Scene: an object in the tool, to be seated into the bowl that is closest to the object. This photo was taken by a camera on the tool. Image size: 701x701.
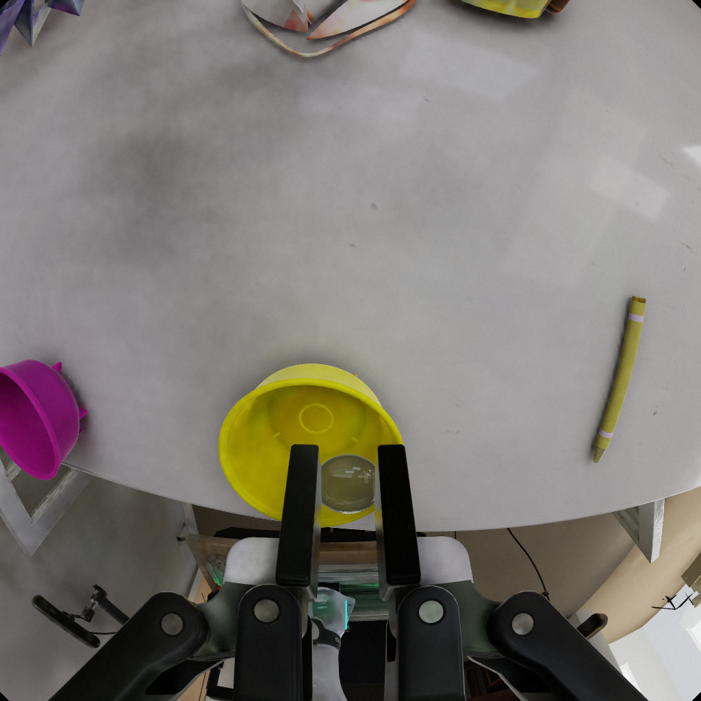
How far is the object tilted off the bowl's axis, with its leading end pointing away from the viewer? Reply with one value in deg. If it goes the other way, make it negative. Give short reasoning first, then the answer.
Leading end at [348, 479]
10 mm back along its center line: [348, 497]
If it were straight, that would be at [348, 503]
The difference has a component of 4.7 px toward the viewer
At about 2.57 px/mm, that's 4.7 / 2.57 = 1.8 mm
Its back end leans asin(1.8 / 10) = 10° that way, so its leading end points away from the viewer
Answer: 10
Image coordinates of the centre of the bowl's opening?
[309, 466]
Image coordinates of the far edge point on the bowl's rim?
[309, 525]
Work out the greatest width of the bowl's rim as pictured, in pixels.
177
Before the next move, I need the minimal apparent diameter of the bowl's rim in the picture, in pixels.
138
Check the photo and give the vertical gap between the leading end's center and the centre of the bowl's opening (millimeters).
6.2
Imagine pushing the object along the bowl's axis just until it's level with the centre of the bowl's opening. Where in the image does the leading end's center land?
[347, 467]
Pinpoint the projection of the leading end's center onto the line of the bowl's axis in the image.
[307, 479]
